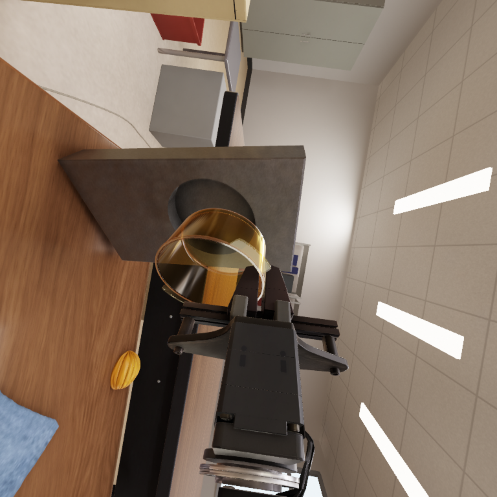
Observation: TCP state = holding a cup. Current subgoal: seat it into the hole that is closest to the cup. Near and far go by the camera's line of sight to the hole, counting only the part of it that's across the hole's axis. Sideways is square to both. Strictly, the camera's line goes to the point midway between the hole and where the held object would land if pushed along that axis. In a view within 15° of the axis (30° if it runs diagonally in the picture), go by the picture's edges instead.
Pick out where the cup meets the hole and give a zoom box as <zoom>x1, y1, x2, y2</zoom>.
<zoom>120, 70, 360, 310</zoom>
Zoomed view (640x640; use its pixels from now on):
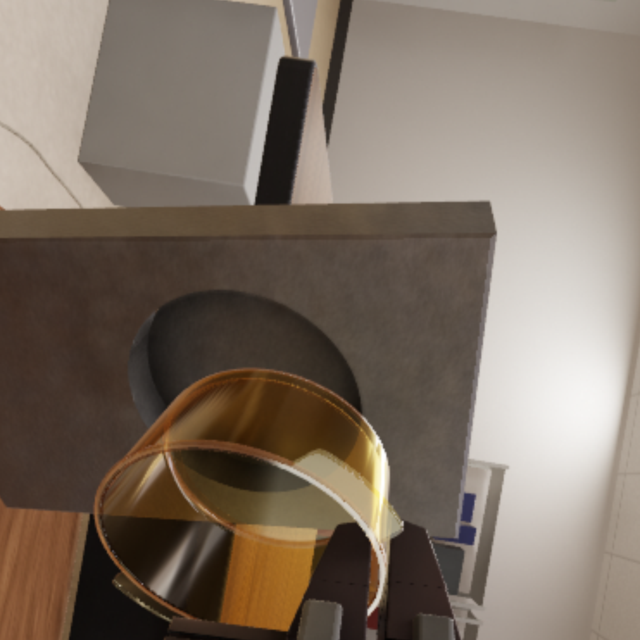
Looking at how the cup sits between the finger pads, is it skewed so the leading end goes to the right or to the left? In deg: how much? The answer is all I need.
Right, 4°
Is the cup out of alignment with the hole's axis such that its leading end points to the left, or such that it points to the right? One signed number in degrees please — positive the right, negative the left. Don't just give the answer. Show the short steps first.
Leading end at (275, 467)
30 mm back along its center line: (249, 533)
If it were straight, that would be at (252, 532)
The difference has a component of 1.8 px to the left
At about 3.37 px/mm, that's 1.8 / 3.37 = 0.5 mm
Its back end leans asin(0.5 / 30) = 1° that way, so its leading end points to the right
=> 1
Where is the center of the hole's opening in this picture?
(244, 405)
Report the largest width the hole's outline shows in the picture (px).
245 px
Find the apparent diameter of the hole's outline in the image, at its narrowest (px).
188 px
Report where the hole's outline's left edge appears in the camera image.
(129, 355)
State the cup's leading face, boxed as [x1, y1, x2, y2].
[164, 367, 389, 543]
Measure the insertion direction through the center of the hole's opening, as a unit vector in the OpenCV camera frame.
[0.14, -0.66, 0.74]
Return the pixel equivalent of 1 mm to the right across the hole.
2.8
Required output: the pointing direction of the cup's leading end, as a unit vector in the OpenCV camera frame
[0.17, -0.66, 0.73]
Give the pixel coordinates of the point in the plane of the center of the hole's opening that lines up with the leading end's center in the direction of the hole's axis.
(290, 426)
